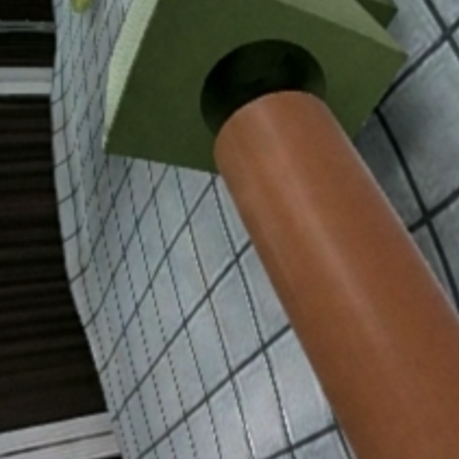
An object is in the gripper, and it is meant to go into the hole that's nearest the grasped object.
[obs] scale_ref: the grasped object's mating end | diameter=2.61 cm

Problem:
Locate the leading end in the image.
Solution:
(272, 137)

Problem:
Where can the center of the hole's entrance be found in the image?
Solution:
(263, 96)

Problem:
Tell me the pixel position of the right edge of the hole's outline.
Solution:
(324, 74)

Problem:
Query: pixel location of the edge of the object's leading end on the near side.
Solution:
(256, 95)

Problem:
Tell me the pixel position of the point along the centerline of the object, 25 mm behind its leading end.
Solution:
(318, 222)

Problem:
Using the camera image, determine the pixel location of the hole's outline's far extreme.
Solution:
(282, 144)

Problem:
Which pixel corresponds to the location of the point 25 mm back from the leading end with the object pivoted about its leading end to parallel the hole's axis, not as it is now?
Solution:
(299, 207)

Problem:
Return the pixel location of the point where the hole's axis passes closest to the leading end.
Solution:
(278, 133)

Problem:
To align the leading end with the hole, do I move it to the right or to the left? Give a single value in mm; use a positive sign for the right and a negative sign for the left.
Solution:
1.6

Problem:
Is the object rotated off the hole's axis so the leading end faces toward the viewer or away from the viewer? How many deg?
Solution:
14 degrees toward

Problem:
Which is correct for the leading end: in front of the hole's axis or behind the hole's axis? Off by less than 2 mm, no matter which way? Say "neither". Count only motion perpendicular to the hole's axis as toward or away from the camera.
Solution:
neither
